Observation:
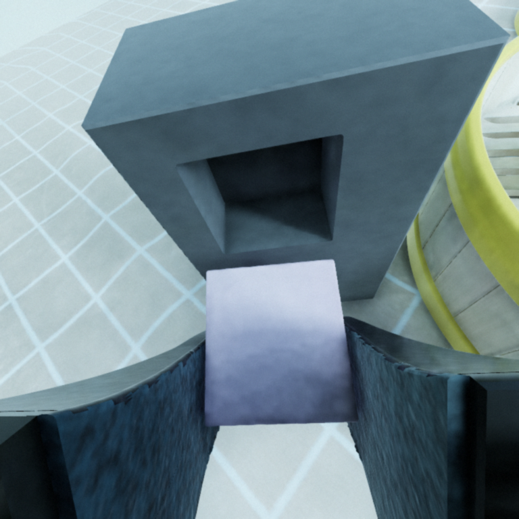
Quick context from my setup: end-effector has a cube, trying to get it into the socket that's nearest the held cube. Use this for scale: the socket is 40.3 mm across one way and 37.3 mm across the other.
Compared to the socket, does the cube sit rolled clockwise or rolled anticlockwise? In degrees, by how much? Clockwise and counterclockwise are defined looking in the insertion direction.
Clockwise, 2°
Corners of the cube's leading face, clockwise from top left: (205, 267), (334, 255), (321, 288), (234, 295)
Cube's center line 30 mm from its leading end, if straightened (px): (282, 374)
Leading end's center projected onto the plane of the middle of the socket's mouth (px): (271, 256)
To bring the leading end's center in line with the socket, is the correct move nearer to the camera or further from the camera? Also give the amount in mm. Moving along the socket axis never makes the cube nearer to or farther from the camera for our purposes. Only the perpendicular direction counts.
Nearer, 25.0 mm
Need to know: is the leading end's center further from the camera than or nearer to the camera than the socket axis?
Further
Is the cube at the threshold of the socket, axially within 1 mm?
No
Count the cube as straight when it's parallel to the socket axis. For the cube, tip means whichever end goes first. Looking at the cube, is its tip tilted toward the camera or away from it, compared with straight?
toward
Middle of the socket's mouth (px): (268, 210)
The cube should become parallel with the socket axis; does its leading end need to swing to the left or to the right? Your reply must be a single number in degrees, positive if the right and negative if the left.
-1
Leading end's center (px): (273, 279)
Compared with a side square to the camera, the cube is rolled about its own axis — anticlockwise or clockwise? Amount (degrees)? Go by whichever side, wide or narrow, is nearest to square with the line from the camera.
Anticlockwise, 3°
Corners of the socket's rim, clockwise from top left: (173, 164), (344, 133), (332, 240), (224, 255)
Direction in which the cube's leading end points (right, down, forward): [-0.05, -0.94, 0.34]
